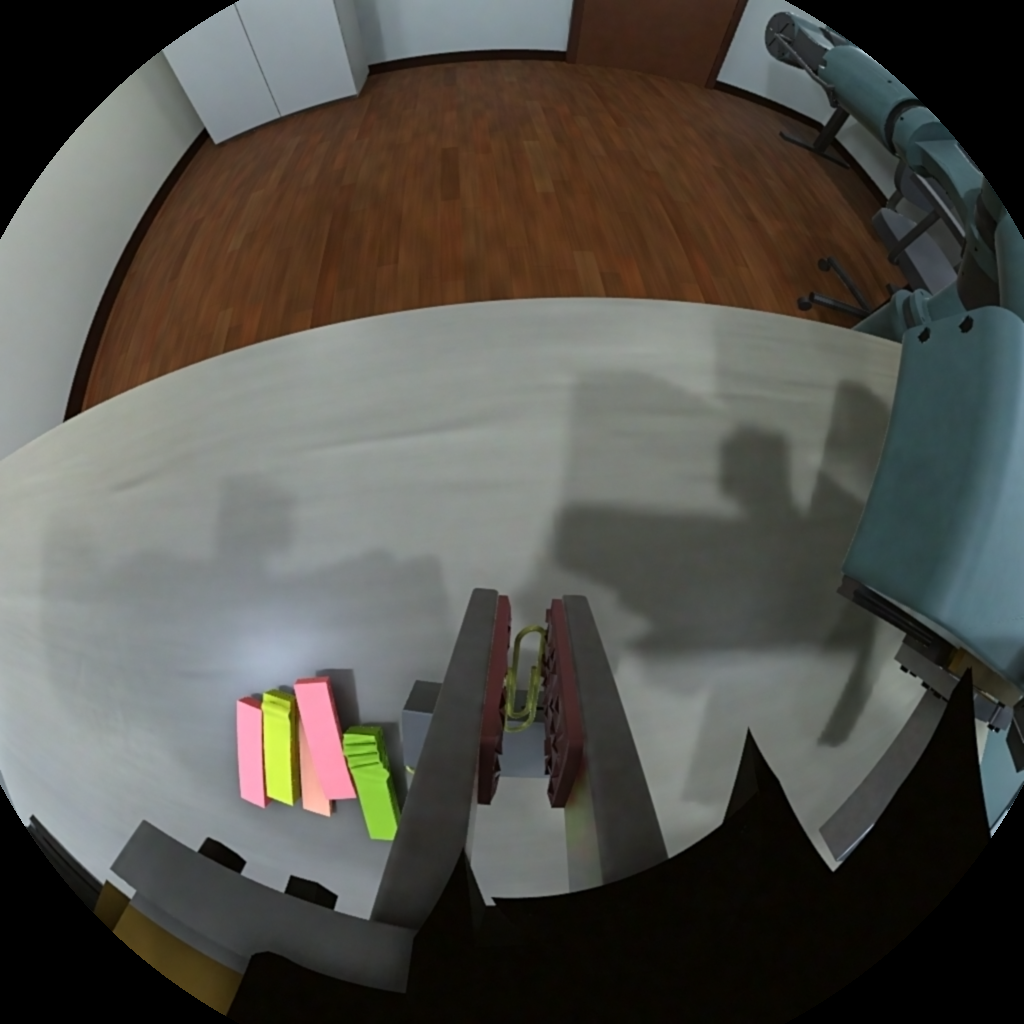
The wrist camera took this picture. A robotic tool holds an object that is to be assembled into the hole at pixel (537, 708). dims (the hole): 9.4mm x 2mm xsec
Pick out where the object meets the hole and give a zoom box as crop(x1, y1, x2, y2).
crop(390, 600, 610, 820)
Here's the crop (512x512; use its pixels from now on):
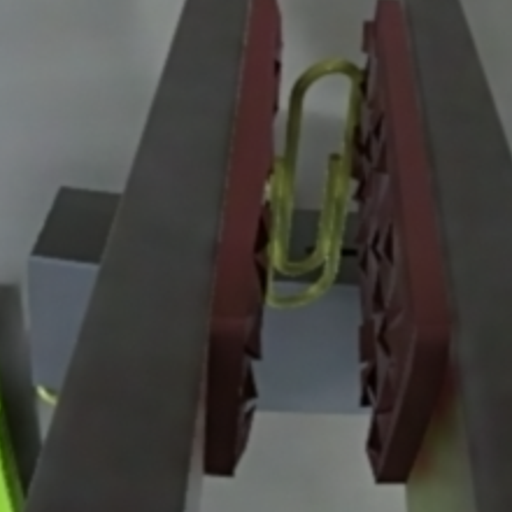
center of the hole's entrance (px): (342, 252)
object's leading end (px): (295, 304)
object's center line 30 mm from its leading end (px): (321, 88)
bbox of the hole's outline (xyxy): [304, 246, 379, 257]
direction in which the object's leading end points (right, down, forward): [-0.07, 0.94, 0.32]
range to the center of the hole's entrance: 11.9 cm
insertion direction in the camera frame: [-0.08, 0.99, 0.08]
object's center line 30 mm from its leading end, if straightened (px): (322, 51)
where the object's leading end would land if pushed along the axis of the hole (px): (293, 323)
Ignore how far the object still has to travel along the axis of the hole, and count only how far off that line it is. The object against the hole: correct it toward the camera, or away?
away
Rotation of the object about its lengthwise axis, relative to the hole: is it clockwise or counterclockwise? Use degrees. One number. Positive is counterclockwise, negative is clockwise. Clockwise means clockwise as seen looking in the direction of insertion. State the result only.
22
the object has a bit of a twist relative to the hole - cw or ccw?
ccw
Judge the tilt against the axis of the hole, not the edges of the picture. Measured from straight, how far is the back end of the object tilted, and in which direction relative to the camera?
14°, toward the camera
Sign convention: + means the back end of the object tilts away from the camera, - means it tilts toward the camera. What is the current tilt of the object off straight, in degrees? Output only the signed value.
-14
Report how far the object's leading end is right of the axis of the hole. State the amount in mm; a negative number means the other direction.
-4.6
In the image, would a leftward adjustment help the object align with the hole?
No
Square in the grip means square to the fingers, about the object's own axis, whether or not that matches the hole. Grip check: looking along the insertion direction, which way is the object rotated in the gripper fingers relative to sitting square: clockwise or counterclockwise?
Counterclockwise
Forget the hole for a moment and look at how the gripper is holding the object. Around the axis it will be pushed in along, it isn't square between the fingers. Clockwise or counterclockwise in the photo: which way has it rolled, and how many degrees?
counterclockwise, 23 degrees
